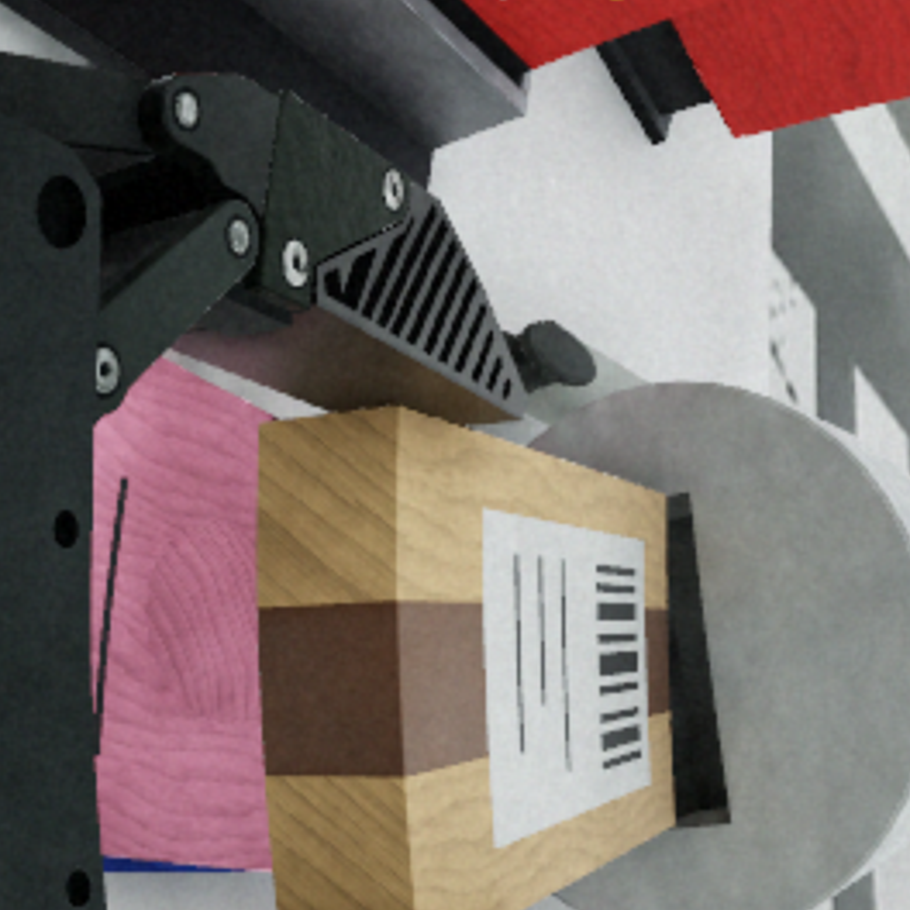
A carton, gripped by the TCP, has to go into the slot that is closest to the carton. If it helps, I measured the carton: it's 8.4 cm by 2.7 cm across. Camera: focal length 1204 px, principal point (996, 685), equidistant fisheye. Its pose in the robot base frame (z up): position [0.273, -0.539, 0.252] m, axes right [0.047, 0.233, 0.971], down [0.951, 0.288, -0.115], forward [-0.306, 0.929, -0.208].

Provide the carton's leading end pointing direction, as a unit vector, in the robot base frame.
[-0.35, 0.92, -0.17]

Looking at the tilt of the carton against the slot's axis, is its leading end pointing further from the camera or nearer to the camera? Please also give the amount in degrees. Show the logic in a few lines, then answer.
If it were straight, the carton would be seen about 30° from end-on
It's seen about 20° from end-on
Its tail end leans 30 - 20 = 10° nearer to the camera, so its leading end points further from the camera
Final answer: Further, 10°

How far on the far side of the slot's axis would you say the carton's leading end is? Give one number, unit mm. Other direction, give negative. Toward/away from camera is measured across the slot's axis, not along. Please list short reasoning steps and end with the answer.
Leading end at (618, 661), slot at (660, 664)
Gap along the axis ≈ 4.7 mm
Pushed straight in, it lands at (627, 660)
Its miss has a component of 32.7 px further from the camera
Scale that way ≈ 3.38 px/mm
Offset = 32.7 / 3.38 = 9.7 mm
Final answer: 9.7

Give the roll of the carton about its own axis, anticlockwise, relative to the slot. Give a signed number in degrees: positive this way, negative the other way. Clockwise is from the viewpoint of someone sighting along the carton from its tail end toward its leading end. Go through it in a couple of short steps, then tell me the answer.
Across its leading end, its midline runs from (616, 496) to (626, 824)
Matched to the slot, that would run from (599, 498) to (642, 823)
So it's rolled about 6° clockwise
Final answer: -6

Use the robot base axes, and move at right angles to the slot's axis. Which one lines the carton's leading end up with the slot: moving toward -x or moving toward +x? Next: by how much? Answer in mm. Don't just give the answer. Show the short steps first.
Move toward the bottom of the picture ≈ 1.6 mm, along [0.94, 0.34, -0.06]
Move further from the camera ≈ -9.7 mm, along [-0.05, -0.02, -1.00]
x: 1.6 × 0.94 + -9.7 × -0.05 = 2.0 mm
Final answer: +x, 2.0 mm

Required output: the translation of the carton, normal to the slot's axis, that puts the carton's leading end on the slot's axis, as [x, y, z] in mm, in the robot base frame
[2.0, 0.7, 9.6]

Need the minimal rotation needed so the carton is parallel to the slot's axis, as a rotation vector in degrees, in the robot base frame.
[9, 3, -1]
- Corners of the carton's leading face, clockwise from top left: (568, 499), (666, 494), (675, 825), (578, 824)
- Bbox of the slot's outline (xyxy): [596, 491, 731, 832]
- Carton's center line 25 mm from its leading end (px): (583, 664)
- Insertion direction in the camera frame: [0.20, -0.05, 0.98]
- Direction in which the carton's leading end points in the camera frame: [0.03, -0.05, 1.00]
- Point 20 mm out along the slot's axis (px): (622, 667)
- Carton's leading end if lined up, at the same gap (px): (652, 665)
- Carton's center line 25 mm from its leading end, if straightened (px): (567, 664)
